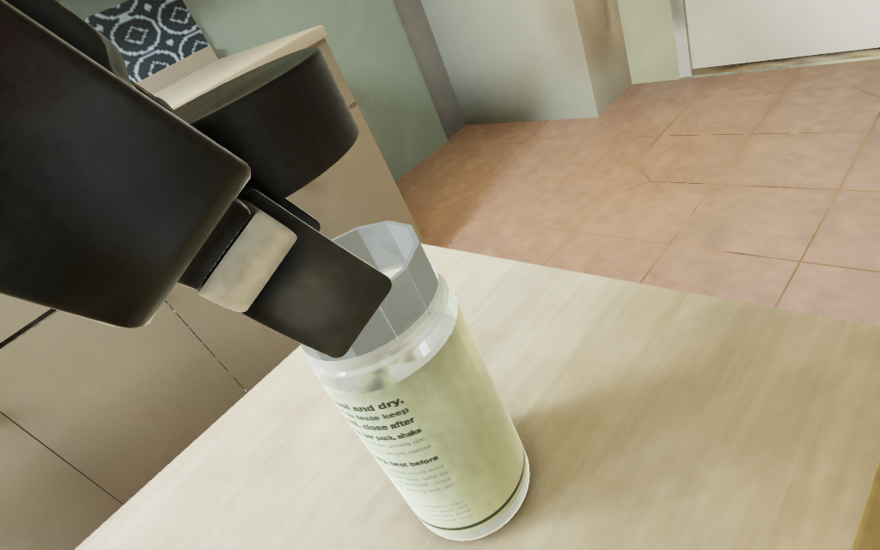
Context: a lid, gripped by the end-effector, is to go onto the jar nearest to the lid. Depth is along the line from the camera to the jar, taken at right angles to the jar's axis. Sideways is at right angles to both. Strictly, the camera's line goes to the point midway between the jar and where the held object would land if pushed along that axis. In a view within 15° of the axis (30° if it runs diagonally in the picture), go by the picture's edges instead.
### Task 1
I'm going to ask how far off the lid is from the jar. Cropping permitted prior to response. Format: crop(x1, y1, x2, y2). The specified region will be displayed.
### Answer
crop(70, 50, 460, 440)
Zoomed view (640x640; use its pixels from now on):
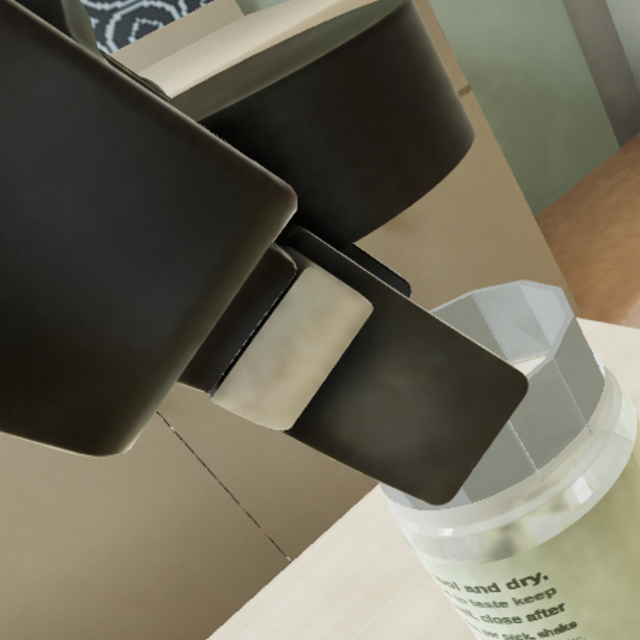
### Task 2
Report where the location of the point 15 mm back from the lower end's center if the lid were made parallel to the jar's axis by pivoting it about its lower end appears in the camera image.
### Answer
(264, 110)
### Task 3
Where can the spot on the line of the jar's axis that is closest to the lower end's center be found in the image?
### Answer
(354, 188)
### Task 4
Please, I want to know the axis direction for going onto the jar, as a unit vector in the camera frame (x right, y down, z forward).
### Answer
[0.36, 0.77, 0.53]
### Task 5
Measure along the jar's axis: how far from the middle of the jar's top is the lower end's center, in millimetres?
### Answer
31.5 mm
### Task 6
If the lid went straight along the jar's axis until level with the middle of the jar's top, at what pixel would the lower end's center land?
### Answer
(428, 374)
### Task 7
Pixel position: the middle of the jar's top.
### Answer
(453, 354)
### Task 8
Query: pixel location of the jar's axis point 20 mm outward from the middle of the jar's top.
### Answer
(393, 253)
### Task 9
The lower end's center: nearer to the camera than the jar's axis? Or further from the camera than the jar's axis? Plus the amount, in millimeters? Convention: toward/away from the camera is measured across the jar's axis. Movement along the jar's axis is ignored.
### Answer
nearer, 1.5 mm
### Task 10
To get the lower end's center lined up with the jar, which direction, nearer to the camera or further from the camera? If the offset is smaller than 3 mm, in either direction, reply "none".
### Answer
none
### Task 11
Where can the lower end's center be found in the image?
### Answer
(324, 207)
